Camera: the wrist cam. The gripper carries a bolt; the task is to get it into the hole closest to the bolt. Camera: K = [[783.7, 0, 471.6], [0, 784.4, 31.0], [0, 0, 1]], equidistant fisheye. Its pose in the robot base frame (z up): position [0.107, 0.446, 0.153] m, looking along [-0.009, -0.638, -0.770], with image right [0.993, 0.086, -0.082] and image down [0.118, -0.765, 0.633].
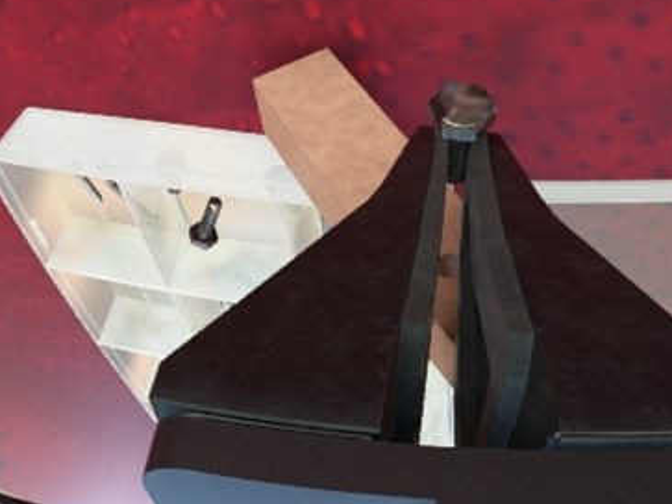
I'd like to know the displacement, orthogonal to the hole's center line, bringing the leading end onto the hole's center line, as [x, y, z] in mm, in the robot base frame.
[-0.4, 0.0, 2.4]
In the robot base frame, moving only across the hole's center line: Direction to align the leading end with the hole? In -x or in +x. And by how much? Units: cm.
-x, 0.04 cm
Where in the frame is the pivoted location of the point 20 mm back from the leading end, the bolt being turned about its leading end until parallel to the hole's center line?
x=454, y=96
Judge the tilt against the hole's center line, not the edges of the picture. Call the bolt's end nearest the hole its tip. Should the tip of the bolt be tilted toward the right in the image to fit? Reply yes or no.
yes
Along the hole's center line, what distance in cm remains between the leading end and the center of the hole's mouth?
2.61 cm
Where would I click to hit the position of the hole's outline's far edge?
x=450, y=253
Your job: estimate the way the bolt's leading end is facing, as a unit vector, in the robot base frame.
[-0.02, -1.00, -0.09]
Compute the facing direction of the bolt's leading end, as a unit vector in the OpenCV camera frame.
[-0.09, 0.70, 0.70]
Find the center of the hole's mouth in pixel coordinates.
x=450, y=265
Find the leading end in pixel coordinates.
x=453, y=175
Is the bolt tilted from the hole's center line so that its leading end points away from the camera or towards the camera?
Away
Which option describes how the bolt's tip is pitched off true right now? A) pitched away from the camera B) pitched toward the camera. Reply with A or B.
A
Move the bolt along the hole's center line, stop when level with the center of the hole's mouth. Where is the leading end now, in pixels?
x=453, y=256
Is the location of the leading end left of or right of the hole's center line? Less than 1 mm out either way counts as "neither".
neither
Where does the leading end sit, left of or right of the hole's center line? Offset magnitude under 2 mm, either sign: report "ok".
ok
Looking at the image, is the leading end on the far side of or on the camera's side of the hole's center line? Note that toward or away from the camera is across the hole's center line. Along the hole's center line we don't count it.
Far side
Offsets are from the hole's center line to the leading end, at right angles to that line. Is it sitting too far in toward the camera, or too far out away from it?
Too far out away from it
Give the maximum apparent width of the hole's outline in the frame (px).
30 px
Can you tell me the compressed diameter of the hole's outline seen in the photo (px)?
25 px
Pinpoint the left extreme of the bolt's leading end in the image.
x=439, y=174
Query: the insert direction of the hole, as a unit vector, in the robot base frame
[0.06, -1.00, 0.00]
